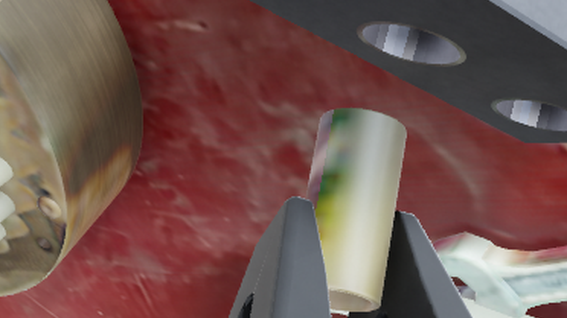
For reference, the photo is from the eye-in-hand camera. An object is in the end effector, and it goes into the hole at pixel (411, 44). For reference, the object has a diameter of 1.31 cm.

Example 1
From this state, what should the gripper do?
Swing the object's tail end 5° left and 10° farther from the camera, pivoting on its leading end. Shift the object 3.6 mm right and 12.5 mm closer to the camera. Then push it straight in.
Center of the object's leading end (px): (363, 126)
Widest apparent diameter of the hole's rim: 100 px
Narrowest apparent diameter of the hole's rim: 32 px
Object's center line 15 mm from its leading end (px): (347, 220)
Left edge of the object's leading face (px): (320, 118)
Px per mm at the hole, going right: 7.2
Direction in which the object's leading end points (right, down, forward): [0.15, -0.94, 0.29]
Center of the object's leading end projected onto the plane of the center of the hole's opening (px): (380, 63)
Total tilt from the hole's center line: 11°
